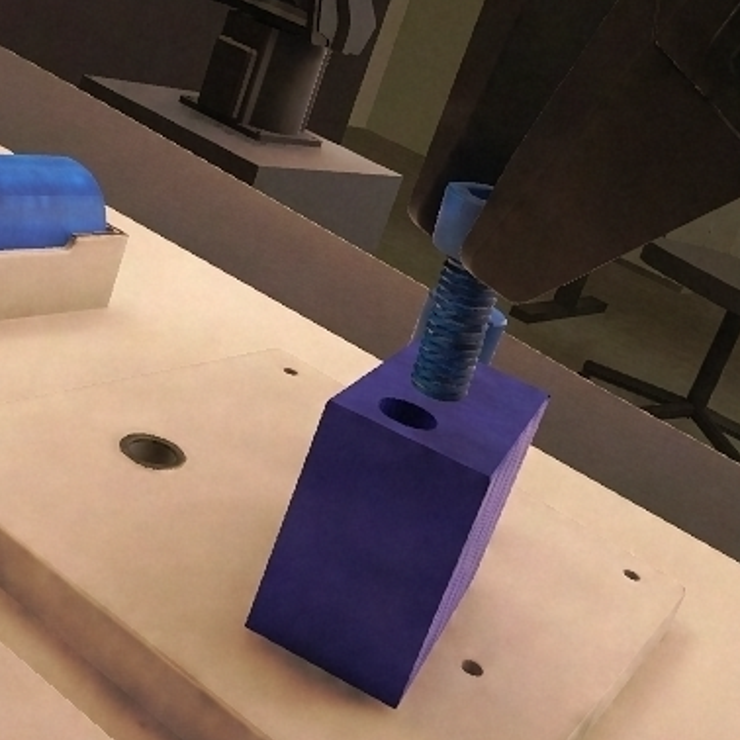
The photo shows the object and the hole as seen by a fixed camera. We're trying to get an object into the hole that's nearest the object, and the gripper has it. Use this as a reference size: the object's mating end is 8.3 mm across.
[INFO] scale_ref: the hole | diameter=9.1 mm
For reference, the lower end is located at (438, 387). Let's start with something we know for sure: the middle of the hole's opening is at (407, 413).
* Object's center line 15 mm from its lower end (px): (467, 288)
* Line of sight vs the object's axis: 66 degrees
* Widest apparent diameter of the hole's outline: 65 px
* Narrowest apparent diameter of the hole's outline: 23 px
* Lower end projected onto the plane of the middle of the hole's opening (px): (423, 425)
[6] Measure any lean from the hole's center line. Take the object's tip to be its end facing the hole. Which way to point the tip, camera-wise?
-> Toward the camera.
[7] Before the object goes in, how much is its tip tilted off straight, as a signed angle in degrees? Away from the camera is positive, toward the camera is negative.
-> +4°
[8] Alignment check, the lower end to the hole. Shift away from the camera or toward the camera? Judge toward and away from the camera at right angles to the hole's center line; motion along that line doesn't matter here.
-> Away
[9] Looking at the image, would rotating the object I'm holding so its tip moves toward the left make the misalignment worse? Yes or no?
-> No
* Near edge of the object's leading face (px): (434, 399)
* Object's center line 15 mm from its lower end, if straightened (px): (476, 289)
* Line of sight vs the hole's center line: 69 degrees
